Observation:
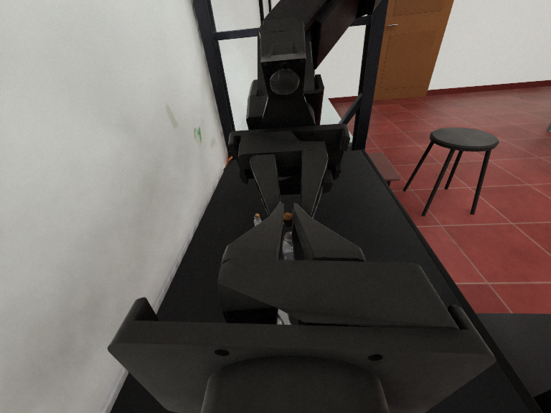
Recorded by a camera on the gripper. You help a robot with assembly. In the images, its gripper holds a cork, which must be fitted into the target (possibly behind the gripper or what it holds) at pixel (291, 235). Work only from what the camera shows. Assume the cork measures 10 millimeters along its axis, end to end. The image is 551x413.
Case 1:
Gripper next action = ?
Swing the cork's top 5° right and 9° away from the camera, pivoting on its bottom. Shift the cork 1.0 mm right and 5.3 mm towards the camera. Then push it straight in.
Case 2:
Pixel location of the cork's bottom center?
[289, 225]
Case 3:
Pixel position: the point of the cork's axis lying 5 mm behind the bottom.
[288, 220]
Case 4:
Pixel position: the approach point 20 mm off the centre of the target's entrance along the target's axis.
[290, 214]
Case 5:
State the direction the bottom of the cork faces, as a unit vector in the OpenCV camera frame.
[0.18, 0.69, 0.70]
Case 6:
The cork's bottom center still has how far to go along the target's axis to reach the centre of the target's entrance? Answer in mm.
5.9 mm
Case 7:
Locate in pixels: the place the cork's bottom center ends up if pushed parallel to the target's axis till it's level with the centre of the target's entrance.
[289, 230]
